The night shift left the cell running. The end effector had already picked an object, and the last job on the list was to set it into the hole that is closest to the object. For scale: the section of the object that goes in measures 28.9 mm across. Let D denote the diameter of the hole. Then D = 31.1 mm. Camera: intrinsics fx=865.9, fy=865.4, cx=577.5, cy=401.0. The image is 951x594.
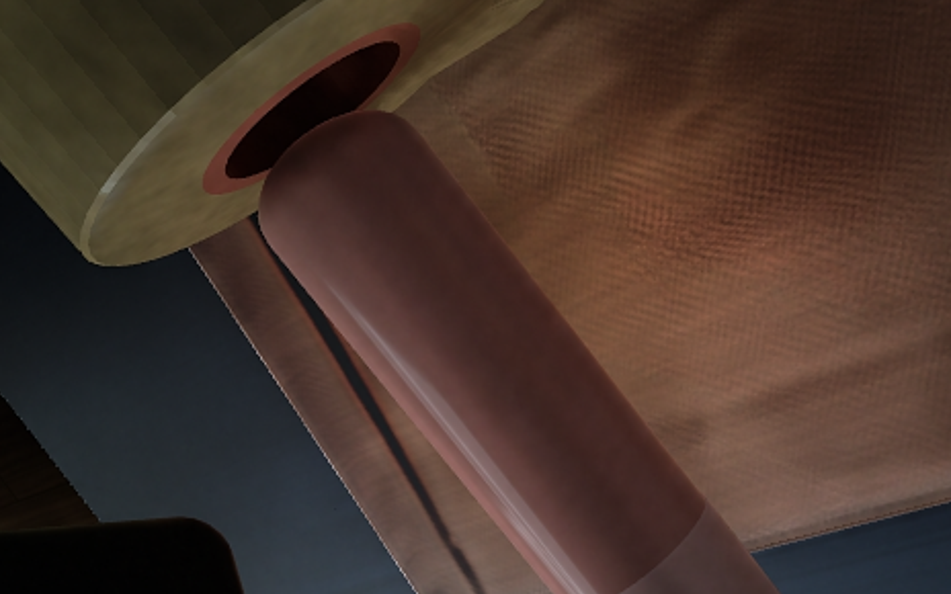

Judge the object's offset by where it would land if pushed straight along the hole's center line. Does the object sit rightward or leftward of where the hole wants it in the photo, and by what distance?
Leftward, 4 mm
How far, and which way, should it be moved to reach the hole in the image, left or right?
4 mm right
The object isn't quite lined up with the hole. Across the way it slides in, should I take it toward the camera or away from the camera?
toward
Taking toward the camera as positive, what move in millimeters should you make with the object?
8 mm
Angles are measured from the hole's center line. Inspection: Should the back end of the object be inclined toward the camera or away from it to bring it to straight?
The back end should be inclined 5° away from the camera.
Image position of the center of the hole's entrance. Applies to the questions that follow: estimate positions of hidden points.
(314, 112)
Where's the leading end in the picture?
(309, 143)
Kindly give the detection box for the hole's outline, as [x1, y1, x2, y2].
[225, 41, 399, 178]
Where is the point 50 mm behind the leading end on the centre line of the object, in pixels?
(511, 397)
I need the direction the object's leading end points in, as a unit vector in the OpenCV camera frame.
[-0.61, -0.78, -0.11]
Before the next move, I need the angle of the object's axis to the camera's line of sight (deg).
73°
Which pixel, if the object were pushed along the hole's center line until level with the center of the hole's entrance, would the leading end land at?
(303, 136)
